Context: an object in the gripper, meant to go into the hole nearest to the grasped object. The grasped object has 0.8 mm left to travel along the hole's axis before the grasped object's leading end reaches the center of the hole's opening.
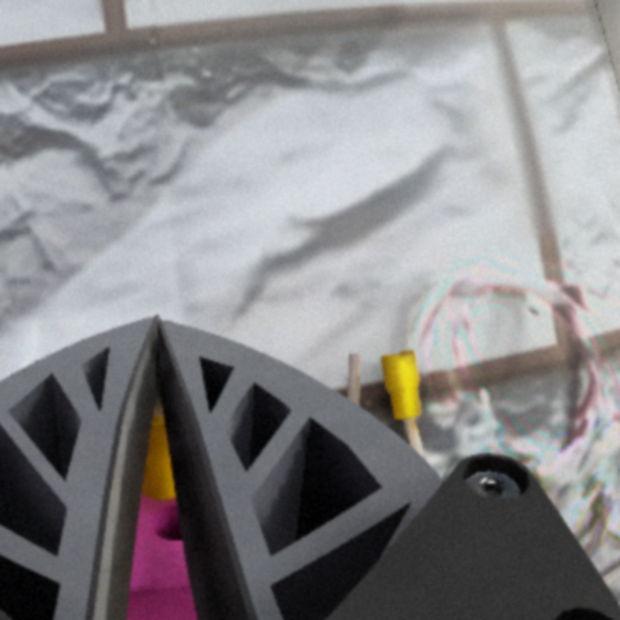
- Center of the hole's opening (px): [176, 522]
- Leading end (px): [162, 486]
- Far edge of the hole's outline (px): [175, 505]
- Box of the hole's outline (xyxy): [149, 505, 204, 540]
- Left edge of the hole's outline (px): [149, 523]
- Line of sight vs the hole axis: 48°
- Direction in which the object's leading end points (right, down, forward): [0.04, 0.96, 0.29]
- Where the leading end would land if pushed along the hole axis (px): [162, 489]
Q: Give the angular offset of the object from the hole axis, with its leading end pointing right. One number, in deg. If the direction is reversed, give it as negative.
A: 1
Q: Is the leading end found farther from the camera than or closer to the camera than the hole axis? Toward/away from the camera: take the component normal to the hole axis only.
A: Farther
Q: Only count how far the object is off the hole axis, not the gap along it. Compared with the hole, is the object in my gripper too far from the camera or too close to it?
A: It's too far from the camera.
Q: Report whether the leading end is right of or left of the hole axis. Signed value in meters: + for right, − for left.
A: -0.0021
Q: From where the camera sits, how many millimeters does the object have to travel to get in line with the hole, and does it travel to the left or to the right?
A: 2.1 mm, to the right
